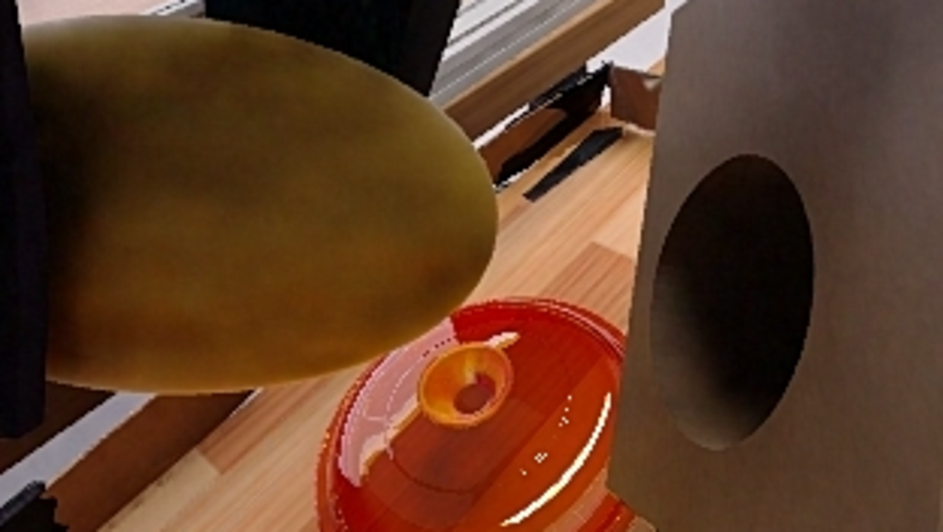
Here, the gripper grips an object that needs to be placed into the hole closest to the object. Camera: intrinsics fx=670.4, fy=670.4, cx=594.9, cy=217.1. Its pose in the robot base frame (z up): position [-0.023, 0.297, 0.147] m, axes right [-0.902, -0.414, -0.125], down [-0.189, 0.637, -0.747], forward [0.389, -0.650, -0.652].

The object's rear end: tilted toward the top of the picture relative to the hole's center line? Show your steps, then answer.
Leading end at (497, 225)
30 mm back along its center line: (166, 206)
If it were straight, that would be at (159, 164)
The difference has a component of 40.3 px toward the bottom of the picture
At about 11.31 px/mm, that's 40.3 / 11.31 = 3.6 mm
Its rear end leans asin(3.6 / 30) = 7° that way, so its leading end points toward the top of the picture
Final answer: no
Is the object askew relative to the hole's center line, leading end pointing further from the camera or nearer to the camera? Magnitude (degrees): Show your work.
If it were straight, the object would be seen about 78° from end-on
It's seen about 85° from end-on
Its rear end leans 85 - 78 = 7° further from the camera, so its leading end points nearer to the camera
Final answer: nearer, 7°
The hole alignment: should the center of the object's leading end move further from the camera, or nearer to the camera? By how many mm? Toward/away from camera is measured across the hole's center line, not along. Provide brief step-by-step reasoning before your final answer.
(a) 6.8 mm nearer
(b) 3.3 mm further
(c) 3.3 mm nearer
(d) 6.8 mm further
Leading end at (497, 225), hole at (716, 294)
Gap along the axis ≈ 28.4 mm
Pushed straight in, it lands at (735, 269)
Its miss has a component of 15.0 px nearer to the camera
Scale that way ≈ 4.54 px/mm
Offset = 15.0 / 4.54 = 3.3 mm
Final answer: b
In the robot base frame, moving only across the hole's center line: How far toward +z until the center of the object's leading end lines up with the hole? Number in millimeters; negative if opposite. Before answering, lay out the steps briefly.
Move toward the bottom of the picture ≈ 3.4 mm, along [-0.06, 0.74, -0.67]
Move further from the camera ≈ 3.3 mm, along [0.68, -0.47, -0.57]
z: 3.4 × -0.67 + 3.3 × -0.57 = -4.2 mm
Final answer: -4.2
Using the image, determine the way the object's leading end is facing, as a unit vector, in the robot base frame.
[-0.80, -0.51, -0.32]
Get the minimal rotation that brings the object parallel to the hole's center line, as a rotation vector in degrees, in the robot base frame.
[5, -8, 1]
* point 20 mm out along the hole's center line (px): (560, 268)
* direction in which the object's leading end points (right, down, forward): [0.97, 0.06, 0.23]
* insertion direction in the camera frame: [0.92, 0.18, 0.34]
